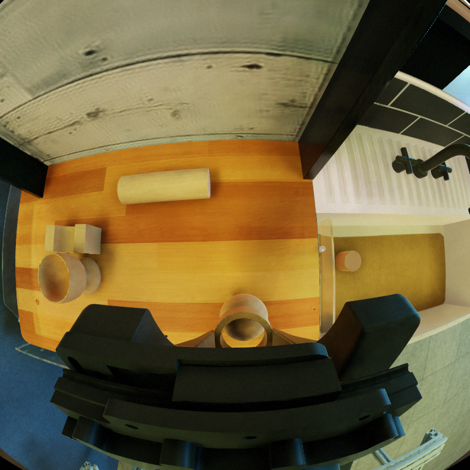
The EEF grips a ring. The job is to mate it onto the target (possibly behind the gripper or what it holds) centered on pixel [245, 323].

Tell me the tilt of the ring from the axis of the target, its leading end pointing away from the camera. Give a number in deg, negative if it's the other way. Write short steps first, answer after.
If it were straight, the ring would be seen about 18° from end-on
It's seen about 22° from end-on
Its tail end leans 22 - 18 = 4° farther from the camera, so its leading end points closer to the camera
Answer: -4
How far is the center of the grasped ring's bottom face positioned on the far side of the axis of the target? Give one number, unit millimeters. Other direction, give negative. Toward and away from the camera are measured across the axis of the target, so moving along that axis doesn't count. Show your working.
Leading end at (243, 331), target at (245, 323)
Gap along the axis ≈ 3.2 mm
Pushed straight on, it lands at (243, 330)
Its miss has a component of 6.2 px farther from the camera
Scale that way ≈ 1.23 px/mm
Offset = 6.2 / 1.23 = 5.0 mm
Answer: 5.0
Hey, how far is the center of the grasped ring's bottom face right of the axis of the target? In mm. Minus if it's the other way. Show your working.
Leading end at (243, 331), target at (245, 323)
Gap along the axis ≈ 3.2 mm
Pushed straight on, it lands at (243, 330)
Its miss has a component of 3.3 px left
Scale that way ≈ 1.32 px/mm
Offset = 3.3 / 1.32 = 2.5 mm
Answer: -2.5
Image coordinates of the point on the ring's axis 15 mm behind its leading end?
(243, 339)
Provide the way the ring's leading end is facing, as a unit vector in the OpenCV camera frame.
[0.02, 0.04, 1.00]
